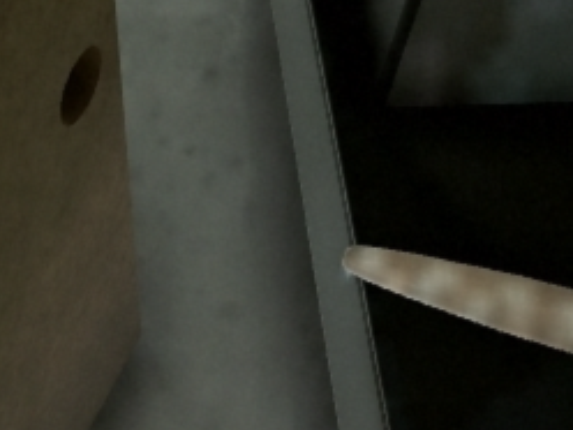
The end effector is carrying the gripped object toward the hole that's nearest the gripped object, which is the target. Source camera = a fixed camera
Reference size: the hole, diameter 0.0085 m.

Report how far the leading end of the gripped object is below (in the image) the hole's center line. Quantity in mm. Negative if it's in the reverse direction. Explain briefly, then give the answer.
Leading end at (344, 256), hole at (81, 86)
Gap along the axis ≈ 30.0 mm
Pushed straight in, it lands at (68, 144)
Its miss has a component of 58.4 px down in the image
Scale that way ≈ 9.81 px/mm
Offset = 58.4 / 9.81 = 6.0 mm
Answer: 6.0
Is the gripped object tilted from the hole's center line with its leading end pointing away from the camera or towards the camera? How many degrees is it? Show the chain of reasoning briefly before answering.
If it were straight, the gripped object would be seen about 87° from end-on
It's seen about 84° from end-on
Its back end leans 87 - 84 = 3° towards the camera, so its leading end points away from the camera
Answer: Away, 3°
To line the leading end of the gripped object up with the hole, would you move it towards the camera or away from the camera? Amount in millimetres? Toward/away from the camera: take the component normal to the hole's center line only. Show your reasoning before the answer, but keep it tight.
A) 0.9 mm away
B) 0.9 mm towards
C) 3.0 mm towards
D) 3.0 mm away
Leading end at (344, 256), hole at (81, 86)
Gap along the axis ≈ 30.0 mm
Pushed straight in, it lands at (68, 144)
Its miss has a component of 9.8 px away from the camera
Scale that way ≈ 3.32 px/mm
Offset = 9.8 / 3.32 = 3.0 mm
Answer: C
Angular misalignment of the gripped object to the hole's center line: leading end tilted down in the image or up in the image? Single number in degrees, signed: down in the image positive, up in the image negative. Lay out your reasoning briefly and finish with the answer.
Leading end at (344, 256)
10 mm back along its center line: (454, 287)
If it were straight, that would be at (450, 299)
The difference has a component of 12.6 px up in the image
At about 11.06 px/mm, that's 12.6 / 11.06 = 1.1 mm
Its back end leans asin(1.1 / 10) = 6° that way, so its leading end points down in the image
Answer: 6
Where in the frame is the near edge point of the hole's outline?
(67, 79)
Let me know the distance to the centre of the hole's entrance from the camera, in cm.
10.1 cm
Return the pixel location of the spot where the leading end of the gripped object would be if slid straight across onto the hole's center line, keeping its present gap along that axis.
(369, 196)
